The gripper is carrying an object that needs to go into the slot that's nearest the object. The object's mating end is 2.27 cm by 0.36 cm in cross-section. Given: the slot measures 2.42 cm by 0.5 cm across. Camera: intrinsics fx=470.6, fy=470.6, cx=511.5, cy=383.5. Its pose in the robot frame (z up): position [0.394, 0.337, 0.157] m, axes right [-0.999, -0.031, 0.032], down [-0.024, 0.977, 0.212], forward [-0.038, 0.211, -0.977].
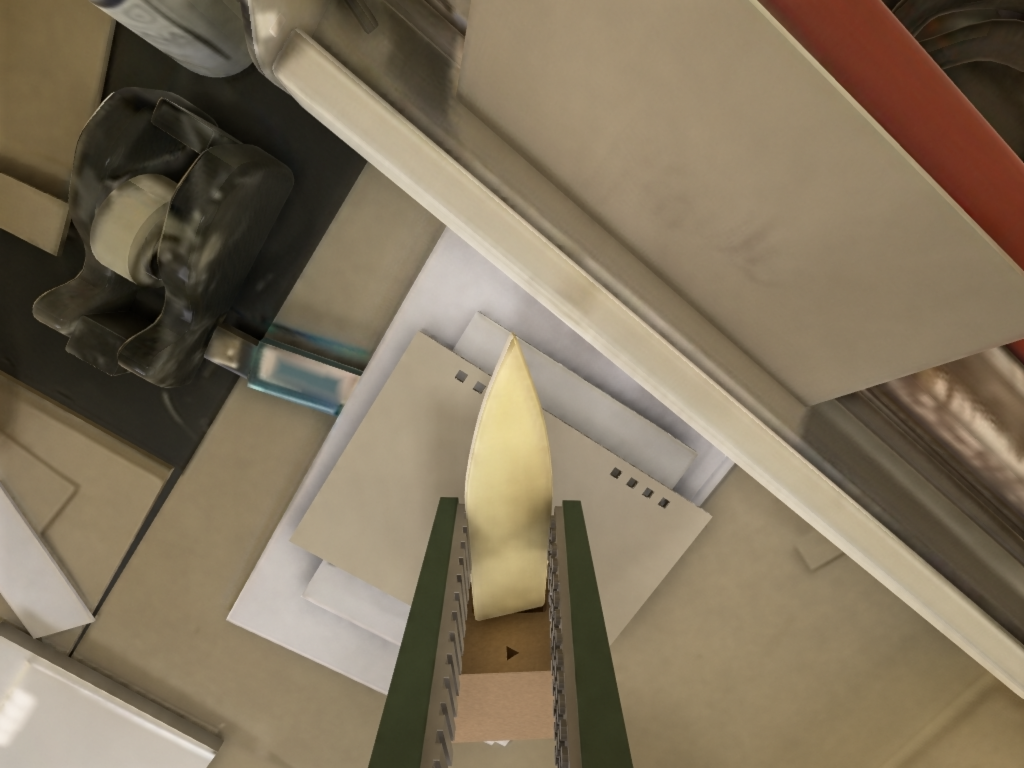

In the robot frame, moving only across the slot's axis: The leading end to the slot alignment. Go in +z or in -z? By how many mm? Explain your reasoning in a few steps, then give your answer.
Move right ≈ 0.0 mm, along [-1.00, -0.06, 0.01]
Move away from the camera ≈ 1.6 mm, along [0.01, -0.31, -0.95]
z: 0.0 × 0.01 + 1.6 × -0.95 = -1.5 mm
Final answer: -z, 1.5 mm
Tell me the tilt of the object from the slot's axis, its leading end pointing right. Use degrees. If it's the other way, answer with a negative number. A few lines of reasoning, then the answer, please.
Leading end at [509, 609]
50 mm back along its center line: [509, 501]
If it were straight, that would be at [506, 493]
The difference has a component of 3.2 px right
At about 3.82 px/mm, that's 3.2 / 3.82 = 0.8 mm
Its tail end leans asin(0.8 / 50) = 1° that way, so its leading end points left
Final answer: -1
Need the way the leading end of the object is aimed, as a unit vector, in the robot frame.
[-0.04, 0.93, -0.37]
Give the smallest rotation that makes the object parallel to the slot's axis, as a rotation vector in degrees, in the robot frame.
[3, 0, 1]
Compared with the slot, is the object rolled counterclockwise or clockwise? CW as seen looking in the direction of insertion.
Counterclockwise
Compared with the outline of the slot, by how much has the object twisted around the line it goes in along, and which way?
Anticlockwise, 12°.
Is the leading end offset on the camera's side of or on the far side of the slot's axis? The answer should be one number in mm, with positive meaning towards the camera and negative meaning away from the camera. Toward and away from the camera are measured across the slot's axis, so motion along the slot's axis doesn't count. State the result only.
1.6
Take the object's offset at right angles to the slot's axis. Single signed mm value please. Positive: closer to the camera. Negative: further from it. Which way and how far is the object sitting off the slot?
1.6
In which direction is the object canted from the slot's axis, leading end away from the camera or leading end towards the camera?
Away
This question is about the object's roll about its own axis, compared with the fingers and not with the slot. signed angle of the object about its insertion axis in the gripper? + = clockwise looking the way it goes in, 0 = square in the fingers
-15°
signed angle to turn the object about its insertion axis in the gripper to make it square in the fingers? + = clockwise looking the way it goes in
+15°
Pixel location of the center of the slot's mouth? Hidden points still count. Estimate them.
[509, 606]
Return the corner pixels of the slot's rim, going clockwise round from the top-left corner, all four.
[472, 600], [546, 597], [547, 612], [471, 615]
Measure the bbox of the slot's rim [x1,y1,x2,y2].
[471, 597, 547, 615]
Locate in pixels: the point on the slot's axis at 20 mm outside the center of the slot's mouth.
[508, 565]
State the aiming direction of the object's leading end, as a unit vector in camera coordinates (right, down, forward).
[0.00, 0.83, 0.56]
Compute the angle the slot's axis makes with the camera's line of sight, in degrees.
34°
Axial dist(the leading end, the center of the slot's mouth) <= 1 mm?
Yes
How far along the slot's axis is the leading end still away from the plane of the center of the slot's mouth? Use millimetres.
0.6 mm
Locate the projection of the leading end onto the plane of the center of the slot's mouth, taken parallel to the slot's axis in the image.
[509, 610]
